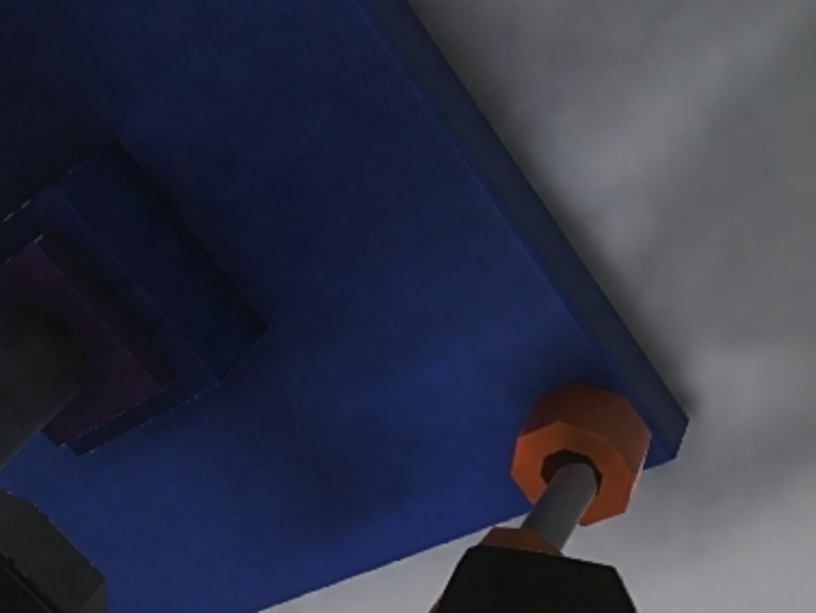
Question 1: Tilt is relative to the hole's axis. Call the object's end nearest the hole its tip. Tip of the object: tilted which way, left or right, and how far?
5° to the right
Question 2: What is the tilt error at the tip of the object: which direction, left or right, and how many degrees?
Right, 5°
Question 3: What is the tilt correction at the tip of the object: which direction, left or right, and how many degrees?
Left, 5°
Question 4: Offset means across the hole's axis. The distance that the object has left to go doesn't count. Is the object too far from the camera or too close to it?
Too close to the camera, by 4.4 mm.
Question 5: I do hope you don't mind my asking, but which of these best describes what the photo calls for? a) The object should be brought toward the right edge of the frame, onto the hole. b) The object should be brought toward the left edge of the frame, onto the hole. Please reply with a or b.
b
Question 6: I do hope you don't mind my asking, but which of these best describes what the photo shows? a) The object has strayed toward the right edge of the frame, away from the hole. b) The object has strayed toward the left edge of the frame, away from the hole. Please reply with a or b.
a
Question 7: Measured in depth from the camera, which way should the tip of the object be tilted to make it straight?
Toward the camera
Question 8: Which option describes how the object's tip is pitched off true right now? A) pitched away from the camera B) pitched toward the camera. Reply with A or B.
A
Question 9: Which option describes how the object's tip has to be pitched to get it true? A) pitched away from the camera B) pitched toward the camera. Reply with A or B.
B
